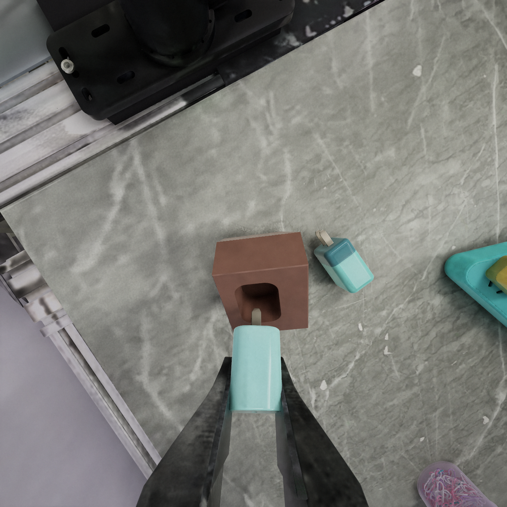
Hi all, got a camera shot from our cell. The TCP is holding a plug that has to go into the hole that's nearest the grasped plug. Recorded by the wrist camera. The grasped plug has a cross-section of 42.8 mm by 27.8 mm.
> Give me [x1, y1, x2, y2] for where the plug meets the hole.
[130, 210, 360, 440]
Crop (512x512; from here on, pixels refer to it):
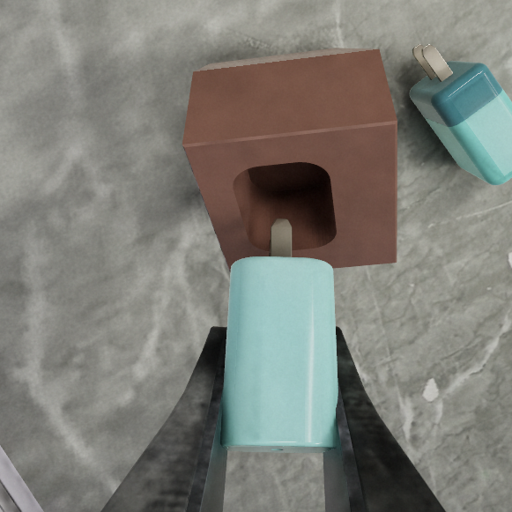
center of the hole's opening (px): (287, 210)
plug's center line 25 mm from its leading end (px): (279, 311)
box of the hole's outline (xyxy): [232, 162, 336, 251]
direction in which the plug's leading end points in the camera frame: [0.02, -0.83, 0.56]
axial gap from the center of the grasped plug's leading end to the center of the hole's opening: 4.1 mm
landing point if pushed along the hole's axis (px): (280, 215)
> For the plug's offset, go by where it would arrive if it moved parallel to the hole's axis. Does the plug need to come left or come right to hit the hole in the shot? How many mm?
Right, 2.2 mm
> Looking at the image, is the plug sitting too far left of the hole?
Yes
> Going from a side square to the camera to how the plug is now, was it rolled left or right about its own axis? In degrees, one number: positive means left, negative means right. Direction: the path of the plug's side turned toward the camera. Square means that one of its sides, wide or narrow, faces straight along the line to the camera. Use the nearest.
-2.7
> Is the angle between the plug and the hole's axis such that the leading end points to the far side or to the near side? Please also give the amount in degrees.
13.9° to the near side
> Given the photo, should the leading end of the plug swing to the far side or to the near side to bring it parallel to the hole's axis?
far side
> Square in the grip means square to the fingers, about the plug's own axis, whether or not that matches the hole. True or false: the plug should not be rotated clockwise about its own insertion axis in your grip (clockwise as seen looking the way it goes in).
True
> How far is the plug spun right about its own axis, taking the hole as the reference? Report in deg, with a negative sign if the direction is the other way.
10.7
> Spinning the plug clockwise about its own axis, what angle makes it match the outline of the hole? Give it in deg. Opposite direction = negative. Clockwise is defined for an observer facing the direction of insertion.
-10.7
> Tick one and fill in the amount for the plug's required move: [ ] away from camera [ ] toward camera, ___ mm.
Toward camera, 2.5 mm
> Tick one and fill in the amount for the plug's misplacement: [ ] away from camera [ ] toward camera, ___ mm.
Away from camera, 2.5 mm
